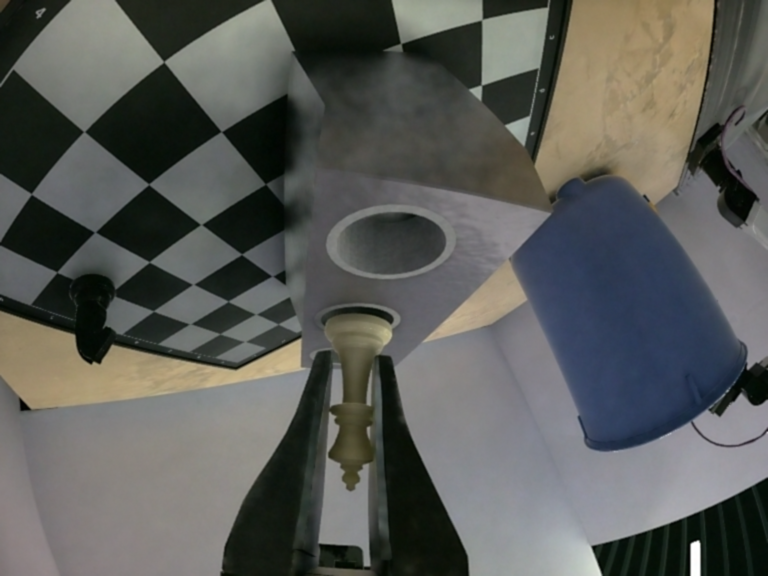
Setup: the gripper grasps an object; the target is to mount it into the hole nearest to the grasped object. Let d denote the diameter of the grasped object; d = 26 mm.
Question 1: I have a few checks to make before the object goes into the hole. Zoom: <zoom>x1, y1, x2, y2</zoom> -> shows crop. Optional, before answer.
<zoom>250, 270, 500, 520</zoom>
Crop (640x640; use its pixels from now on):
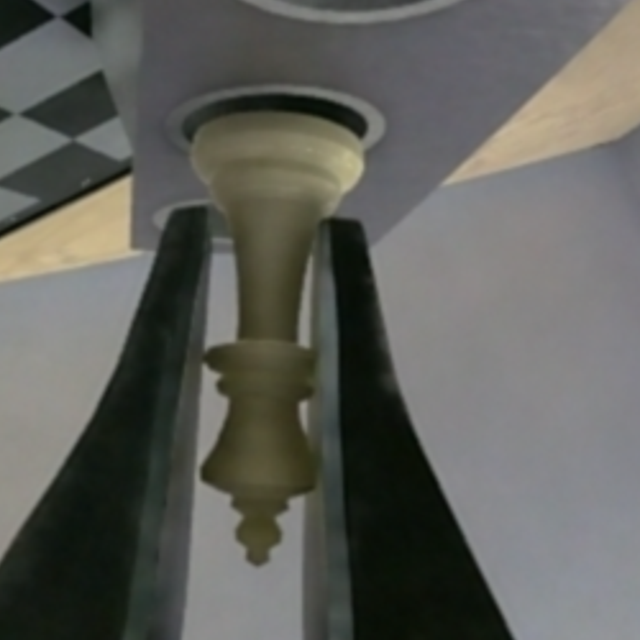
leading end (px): [278, 146]
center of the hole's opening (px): [275, 131]
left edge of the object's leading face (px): [193, 141]
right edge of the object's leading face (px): [362, 150]
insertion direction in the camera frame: [-0.04, -0.89, 0.46]
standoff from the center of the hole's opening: 3 mm
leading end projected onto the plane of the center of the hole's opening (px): [277, 130]

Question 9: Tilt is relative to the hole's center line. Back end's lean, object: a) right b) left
b

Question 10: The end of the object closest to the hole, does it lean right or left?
It leans right.

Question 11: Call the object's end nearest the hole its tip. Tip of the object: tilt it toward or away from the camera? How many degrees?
Toward, 2°

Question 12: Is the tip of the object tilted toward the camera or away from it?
away
